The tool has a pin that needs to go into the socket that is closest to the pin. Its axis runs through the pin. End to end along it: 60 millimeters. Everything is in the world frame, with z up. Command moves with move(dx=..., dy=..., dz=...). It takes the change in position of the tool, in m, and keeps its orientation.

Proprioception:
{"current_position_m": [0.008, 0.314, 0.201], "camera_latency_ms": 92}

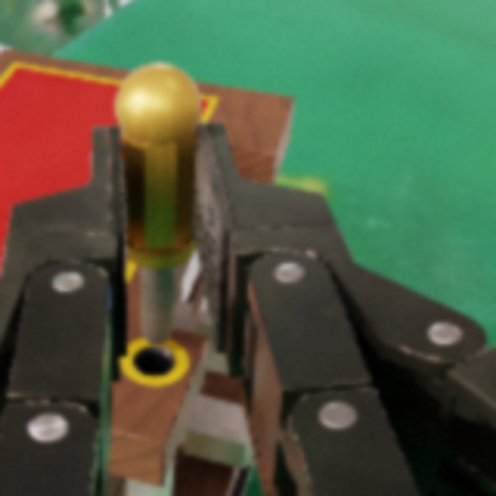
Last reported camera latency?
92 ms

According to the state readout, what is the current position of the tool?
[0.008, 0.314, 0.201]
